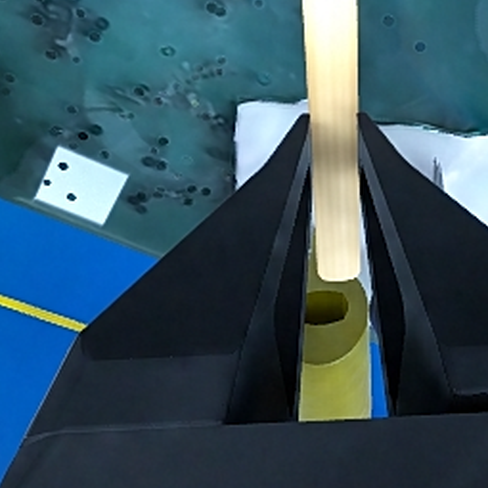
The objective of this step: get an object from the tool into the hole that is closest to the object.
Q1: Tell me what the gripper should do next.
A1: Swing the object's tail end 5° to the near side, pivoting on its leading end. Move the object 7 mm left and 3 mm to the far side. Then guide it straight in.

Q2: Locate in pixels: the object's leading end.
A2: [339, 274]

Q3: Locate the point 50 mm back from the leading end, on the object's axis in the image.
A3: [334, 146]

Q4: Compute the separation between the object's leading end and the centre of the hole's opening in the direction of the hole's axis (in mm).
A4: 20 mm

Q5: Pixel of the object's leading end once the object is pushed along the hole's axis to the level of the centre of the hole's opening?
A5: [341, 313]

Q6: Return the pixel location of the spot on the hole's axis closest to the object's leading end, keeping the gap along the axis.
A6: [317, 267]
